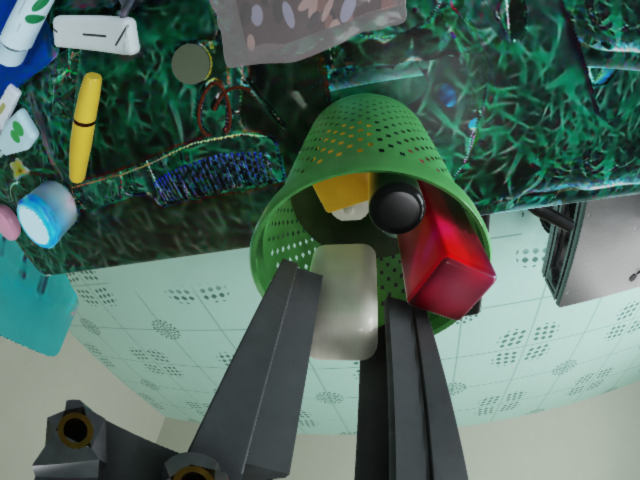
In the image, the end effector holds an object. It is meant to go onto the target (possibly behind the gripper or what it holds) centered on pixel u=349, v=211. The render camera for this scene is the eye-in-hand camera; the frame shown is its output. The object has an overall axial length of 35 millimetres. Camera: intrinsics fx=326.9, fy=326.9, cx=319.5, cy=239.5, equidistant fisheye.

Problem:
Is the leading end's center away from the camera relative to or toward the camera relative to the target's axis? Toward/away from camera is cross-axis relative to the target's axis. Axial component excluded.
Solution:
Toward
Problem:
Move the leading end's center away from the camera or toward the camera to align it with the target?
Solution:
Away
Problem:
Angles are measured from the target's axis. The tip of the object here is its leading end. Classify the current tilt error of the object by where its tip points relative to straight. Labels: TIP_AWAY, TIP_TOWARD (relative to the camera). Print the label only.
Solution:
TIP_AWAY
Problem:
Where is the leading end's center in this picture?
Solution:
[345, 267]
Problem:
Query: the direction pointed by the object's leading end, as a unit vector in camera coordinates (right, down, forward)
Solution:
[0.11, -0.55, 0.83]
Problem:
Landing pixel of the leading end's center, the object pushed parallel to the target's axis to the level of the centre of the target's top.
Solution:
[350, 197]
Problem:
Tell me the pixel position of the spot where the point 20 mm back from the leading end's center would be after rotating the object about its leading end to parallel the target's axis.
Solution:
[341, 311]
